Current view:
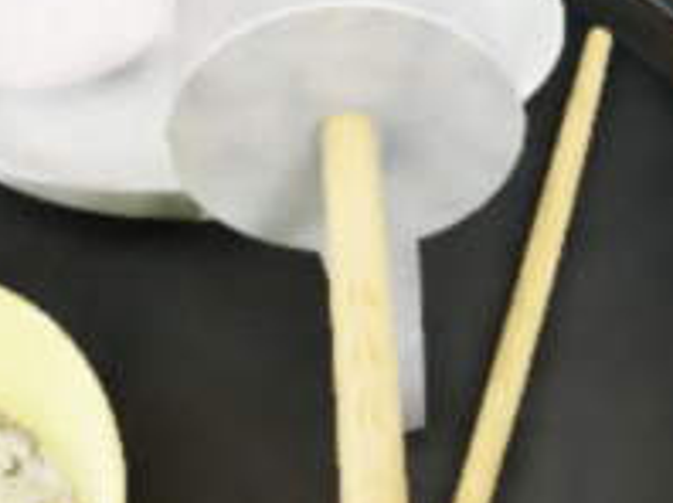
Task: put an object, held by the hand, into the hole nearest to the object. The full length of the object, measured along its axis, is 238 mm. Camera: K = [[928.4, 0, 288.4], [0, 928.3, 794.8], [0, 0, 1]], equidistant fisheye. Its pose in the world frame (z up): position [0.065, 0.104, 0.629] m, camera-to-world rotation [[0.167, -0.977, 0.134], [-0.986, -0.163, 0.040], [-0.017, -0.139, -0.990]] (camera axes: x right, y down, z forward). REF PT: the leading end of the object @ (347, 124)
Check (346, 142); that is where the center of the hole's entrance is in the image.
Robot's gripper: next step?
Tilt the object's back end 10° towards the camera, pivoting on its leading end. Move the object 3.9 mm away from the camera. Then push it straight in.
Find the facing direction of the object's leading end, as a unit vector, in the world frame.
[0.96, 0.20, 0.17]
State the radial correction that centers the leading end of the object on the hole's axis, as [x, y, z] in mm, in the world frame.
[0.0, 0.0, -3.9]
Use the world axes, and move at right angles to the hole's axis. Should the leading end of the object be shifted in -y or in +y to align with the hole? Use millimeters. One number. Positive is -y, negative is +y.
0.0
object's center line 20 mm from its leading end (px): (356, 243)
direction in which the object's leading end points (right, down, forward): [-0.04, -1.00, -0.04]
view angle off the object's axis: 51°
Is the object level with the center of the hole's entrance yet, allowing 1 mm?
yes
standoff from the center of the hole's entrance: 0.5 mm
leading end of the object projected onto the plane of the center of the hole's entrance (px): (346, 122)
